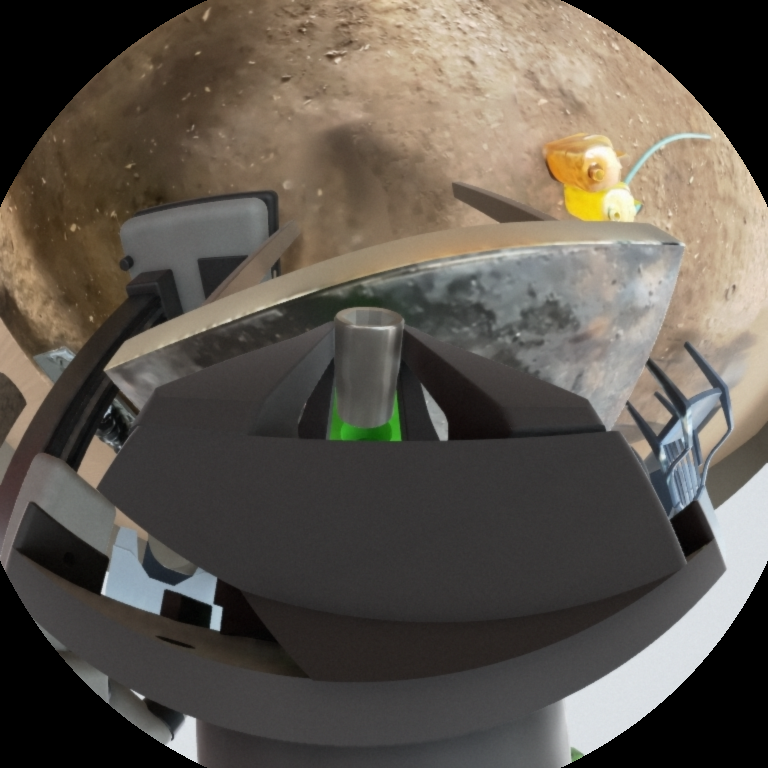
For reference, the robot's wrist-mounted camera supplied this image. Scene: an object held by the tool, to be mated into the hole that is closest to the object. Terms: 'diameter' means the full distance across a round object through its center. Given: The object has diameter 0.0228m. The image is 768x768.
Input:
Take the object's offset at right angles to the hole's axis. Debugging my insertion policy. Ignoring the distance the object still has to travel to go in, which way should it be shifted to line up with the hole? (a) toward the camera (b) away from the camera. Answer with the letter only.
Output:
b
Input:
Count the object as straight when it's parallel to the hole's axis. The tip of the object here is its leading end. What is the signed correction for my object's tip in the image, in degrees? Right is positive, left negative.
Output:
3.2°
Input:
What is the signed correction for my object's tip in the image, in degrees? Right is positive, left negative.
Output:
3.2°
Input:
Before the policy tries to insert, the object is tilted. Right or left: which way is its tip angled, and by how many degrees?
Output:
Left, 3.2 degrees
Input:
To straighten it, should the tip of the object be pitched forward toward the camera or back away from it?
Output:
The tip should be pitched back away from the camera.
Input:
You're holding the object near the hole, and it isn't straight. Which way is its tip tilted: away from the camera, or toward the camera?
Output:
toward
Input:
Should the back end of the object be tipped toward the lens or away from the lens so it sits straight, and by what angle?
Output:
Toward the lens, 14.6°
